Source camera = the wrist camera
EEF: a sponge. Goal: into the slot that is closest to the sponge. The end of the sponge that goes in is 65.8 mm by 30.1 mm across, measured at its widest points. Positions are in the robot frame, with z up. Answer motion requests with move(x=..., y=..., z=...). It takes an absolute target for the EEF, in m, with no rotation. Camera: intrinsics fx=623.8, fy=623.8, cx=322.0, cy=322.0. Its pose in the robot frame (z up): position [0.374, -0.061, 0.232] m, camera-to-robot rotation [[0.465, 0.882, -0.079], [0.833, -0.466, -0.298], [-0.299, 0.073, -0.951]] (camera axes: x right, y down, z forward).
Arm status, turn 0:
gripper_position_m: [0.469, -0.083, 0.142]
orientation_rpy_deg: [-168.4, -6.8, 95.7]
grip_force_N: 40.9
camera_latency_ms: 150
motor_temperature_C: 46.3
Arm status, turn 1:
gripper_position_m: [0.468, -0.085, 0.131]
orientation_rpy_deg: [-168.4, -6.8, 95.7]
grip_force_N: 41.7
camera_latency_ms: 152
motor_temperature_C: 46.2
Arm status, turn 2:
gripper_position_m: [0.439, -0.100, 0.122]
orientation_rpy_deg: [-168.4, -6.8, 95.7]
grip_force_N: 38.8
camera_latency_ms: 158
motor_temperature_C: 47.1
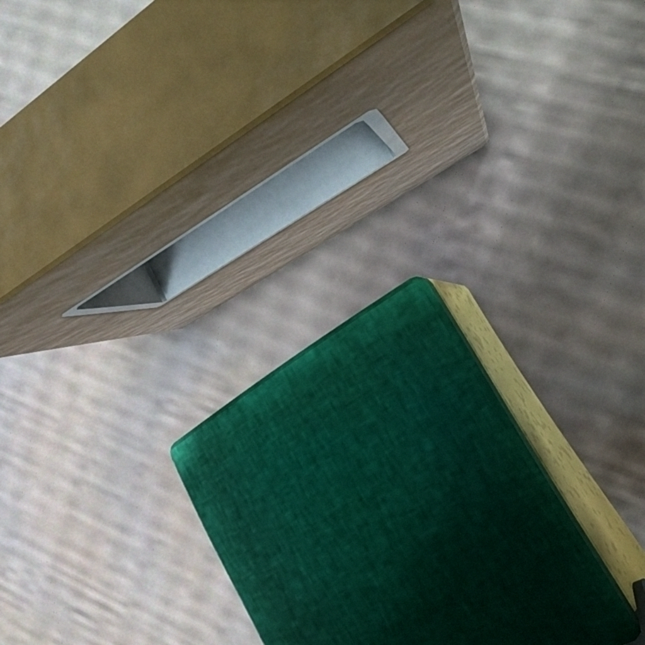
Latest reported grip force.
38.8 N
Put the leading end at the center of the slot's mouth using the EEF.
move(x=0.406, y=-0.101, z=0.120)
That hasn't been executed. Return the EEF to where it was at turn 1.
move(x=0.468, y=-0.085, z=0.131)
